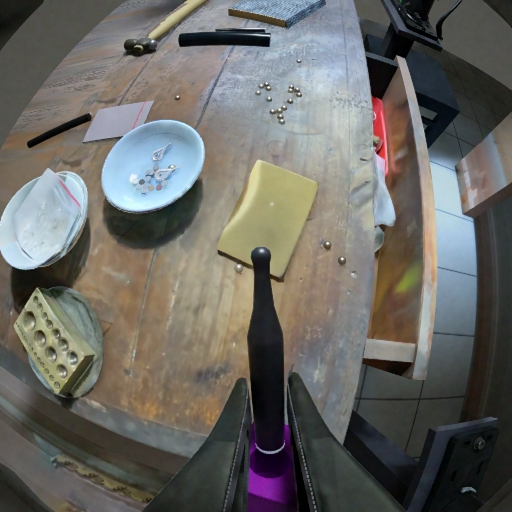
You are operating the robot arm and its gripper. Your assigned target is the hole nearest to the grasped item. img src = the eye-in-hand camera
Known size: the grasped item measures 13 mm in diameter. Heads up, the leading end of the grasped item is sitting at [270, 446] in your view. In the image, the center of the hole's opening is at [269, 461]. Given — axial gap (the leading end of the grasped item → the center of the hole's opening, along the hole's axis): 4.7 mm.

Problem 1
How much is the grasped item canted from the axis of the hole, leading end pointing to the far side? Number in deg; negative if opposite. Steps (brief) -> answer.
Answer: If it were straight, the grasped item would be seen about 35° from end-on
It's seen about 40° from end-on
Its tail end leans 40 - 35 = 5° to the far side, so its leading end points to the near side
So: -5

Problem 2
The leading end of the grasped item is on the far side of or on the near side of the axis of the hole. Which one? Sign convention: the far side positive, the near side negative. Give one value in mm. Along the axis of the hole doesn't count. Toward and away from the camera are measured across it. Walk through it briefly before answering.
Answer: Leading end at [270, 446], hole at [269, 461]
Gap along the axis ≈ 4.7 mm
Pushed straight in, it lands at [269, 451]
Its miss has a component of 9.9 px to the far side
Scale that way ≈ 1.69 px/mm
Offset = 9.9 / 1.69 = 5.9 mm
So: 5.9

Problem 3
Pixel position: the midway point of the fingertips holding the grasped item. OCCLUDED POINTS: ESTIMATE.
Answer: [268, 384]

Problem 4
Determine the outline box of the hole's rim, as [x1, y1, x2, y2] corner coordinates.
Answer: [248, 445, 291, 478]

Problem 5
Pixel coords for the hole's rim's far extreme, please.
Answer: [272, 445]

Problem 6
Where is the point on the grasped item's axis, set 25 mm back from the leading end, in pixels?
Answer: [268, 407]

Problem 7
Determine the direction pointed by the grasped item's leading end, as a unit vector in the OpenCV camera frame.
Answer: [0.06, 0.99, 0.14]

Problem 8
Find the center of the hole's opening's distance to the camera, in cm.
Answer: 13.0 cm

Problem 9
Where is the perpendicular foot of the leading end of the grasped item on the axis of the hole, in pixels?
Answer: [270, 456]

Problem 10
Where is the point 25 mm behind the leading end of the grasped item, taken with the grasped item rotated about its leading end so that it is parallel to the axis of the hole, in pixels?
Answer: [275, 411]

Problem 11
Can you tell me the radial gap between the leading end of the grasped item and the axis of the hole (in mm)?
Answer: 5.9
